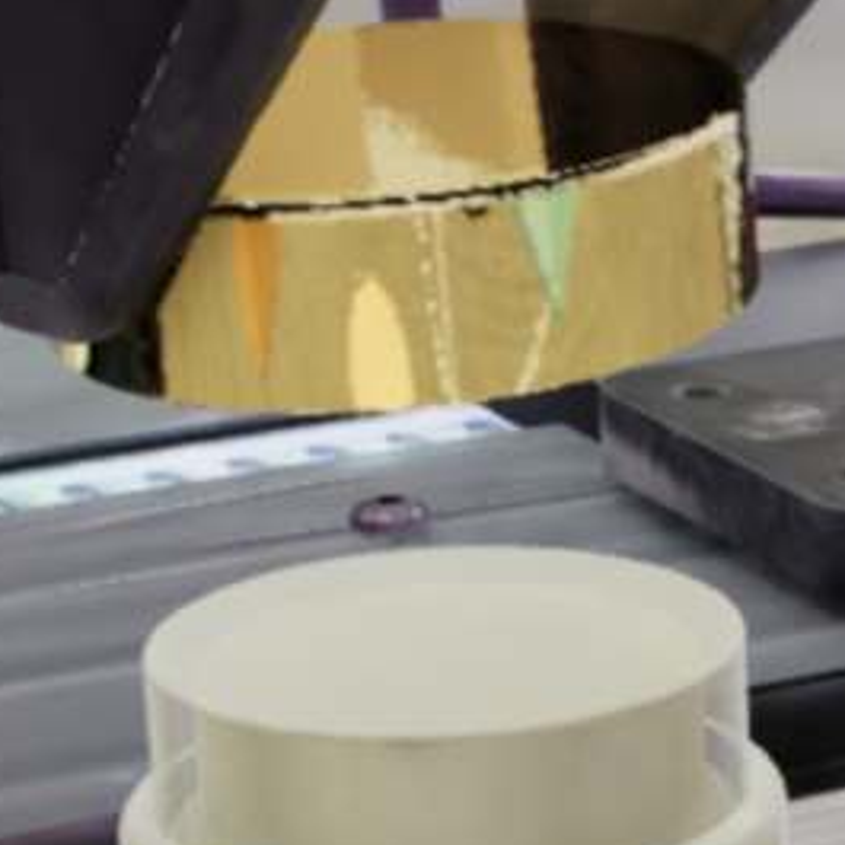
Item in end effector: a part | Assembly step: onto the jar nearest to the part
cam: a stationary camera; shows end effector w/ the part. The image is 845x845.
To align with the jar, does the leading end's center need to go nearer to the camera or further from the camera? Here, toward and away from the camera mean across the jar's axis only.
Nearer

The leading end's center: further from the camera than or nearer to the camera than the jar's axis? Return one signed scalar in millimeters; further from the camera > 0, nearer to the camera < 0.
1

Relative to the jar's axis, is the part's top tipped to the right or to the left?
Left

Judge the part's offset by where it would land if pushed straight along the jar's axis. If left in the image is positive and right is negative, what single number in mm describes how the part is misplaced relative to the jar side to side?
+2 mm

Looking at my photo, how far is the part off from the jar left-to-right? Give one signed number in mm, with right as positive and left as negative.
-2 mm

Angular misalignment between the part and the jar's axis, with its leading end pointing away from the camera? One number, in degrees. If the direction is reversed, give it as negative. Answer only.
3

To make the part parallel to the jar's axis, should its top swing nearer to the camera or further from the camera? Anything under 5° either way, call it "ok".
ok

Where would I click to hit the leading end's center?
[407, 298]

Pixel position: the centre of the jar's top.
[446, 634]

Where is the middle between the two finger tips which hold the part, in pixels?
[427, 246]

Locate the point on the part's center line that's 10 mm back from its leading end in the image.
[394, 174]

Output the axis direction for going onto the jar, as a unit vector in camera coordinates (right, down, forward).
[0.01, 0.94, 0.35]

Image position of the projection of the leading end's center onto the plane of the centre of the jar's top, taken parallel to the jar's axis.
[425, 629]

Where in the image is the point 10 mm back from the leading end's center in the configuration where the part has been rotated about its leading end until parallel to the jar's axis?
[399, 172]

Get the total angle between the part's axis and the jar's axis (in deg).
4
